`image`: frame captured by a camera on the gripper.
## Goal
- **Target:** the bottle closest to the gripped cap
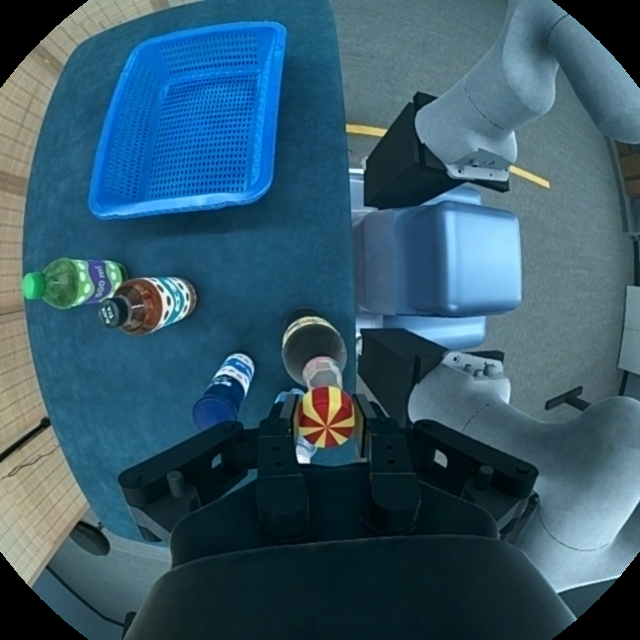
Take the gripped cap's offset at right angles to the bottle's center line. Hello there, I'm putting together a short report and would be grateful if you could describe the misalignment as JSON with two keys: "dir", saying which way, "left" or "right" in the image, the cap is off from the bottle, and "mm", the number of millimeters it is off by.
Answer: {"dir": "left", "mm": 5}
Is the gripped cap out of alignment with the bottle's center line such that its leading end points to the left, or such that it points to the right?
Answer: Right
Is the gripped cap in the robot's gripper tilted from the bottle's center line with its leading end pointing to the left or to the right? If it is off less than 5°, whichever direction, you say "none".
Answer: Right
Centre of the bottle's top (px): (325, 384)
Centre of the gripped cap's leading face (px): (325, 410)
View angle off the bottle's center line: 24°
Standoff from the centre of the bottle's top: 3.9 cm
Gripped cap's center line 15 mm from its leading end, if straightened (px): (329, 423)
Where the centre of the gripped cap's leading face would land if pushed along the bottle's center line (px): (318, 385)
